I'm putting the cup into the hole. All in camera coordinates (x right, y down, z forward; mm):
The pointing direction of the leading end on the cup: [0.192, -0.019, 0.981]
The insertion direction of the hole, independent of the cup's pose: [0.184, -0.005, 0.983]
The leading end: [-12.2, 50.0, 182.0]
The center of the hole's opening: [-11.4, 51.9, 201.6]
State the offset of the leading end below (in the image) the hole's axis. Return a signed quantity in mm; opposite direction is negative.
-2.0
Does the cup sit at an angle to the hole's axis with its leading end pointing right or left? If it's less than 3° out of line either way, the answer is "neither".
neither
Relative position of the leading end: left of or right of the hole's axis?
right
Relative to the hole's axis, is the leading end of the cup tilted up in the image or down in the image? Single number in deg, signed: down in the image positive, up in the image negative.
-1
